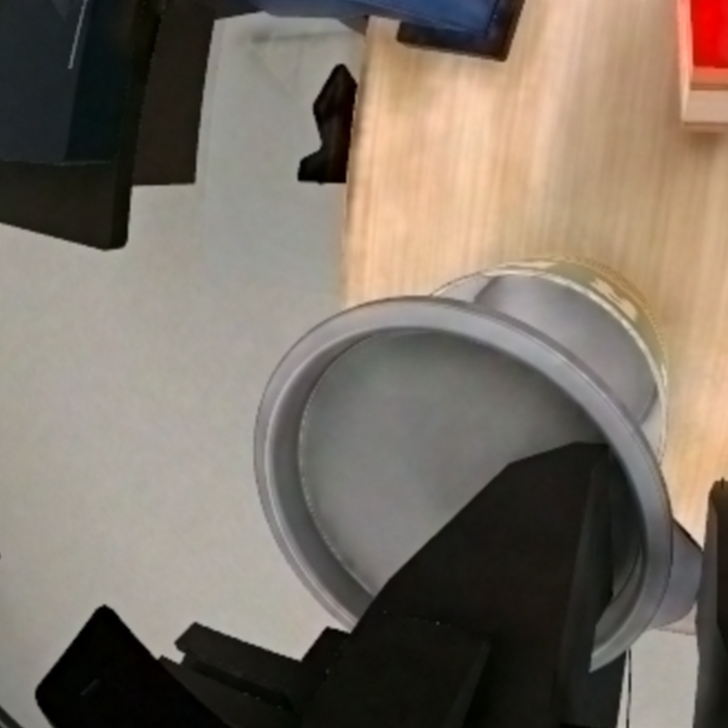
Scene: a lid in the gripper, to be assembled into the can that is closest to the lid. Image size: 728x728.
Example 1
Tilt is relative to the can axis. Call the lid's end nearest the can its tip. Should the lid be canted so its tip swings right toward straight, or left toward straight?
Left
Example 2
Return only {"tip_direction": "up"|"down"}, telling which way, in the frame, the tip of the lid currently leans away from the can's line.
{"tip_direction": "up"}
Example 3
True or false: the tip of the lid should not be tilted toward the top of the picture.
True
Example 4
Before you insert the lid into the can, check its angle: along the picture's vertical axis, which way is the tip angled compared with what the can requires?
Up
